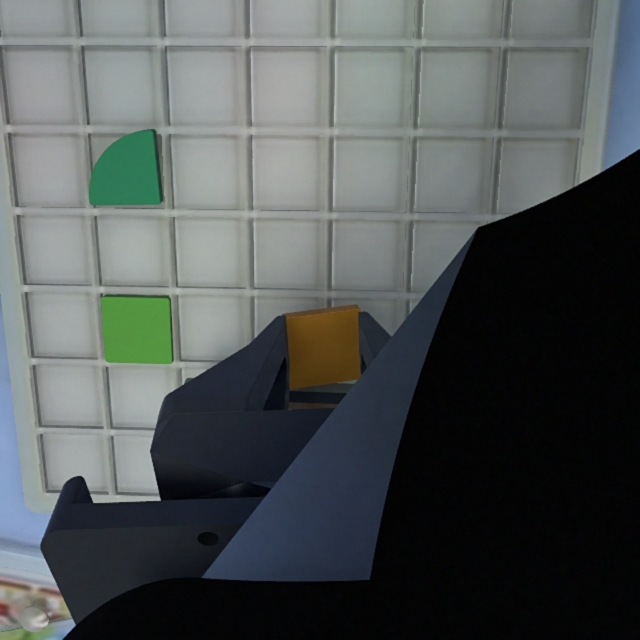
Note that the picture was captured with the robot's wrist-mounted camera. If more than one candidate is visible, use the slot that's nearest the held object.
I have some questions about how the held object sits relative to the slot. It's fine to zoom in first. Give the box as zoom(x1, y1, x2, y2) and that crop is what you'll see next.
zoom(230, 260, 390, 420)
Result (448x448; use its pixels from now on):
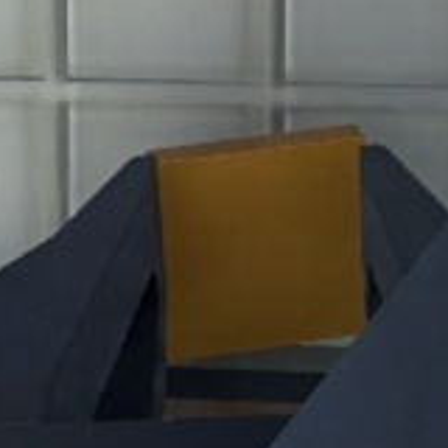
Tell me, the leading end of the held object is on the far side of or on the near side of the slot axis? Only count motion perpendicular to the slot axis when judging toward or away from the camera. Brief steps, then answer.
Leading end at [268, 339], slot at [264, 385]
Gap along the axis ≈ 2.1 mm
Pushed straight in, it lands at [268, 353]
Its miss has a component of 32.0 px to the far side
Scale that way ≈ 4.63 px/mm
Offset = 32.0 / 4.63 = 6.9 mm
Answer: Far side
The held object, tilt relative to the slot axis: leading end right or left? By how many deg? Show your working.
Leading end at [268, 339]
20 mm back along its center line: [257, 190]
If it were straight, that would be at [269, 194]
The difference has a component of 11.8 px left
At about 8.56 px/mm, that's 11.8 / 8.56 = 1.4 mm
Its back end leans asin(1.4 / 20) = 4° that way, so its leading end points right
Answer: Right, 4 degrees
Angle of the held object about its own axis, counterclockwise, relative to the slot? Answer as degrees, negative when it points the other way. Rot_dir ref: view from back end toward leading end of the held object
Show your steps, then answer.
Across its leading end, its midline runs from [162, 354] to [372, 324]
Matched to the slot, that would run from [162, 342] to [375, 336]
So it's rolled about 14° counterclockwise
Answer: 14
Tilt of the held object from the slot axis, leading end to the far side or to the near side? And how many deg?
Near side, 3 degrees
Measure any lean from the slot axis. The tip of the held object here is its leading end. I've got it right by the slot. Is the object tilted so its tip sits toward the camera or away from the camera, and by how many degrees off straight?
Tip toward the camera, 3°
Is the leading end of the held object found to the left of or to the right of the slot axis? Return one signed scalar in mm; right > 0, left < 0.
0.5
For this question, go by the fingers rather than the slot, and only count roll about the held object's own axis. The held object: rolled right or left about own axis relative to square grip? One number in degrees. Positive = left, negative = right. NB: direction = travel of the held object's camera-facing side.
-10
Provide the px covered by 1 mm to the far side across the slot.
4.8
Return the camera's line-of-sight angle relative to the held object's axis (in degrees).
61 degrees
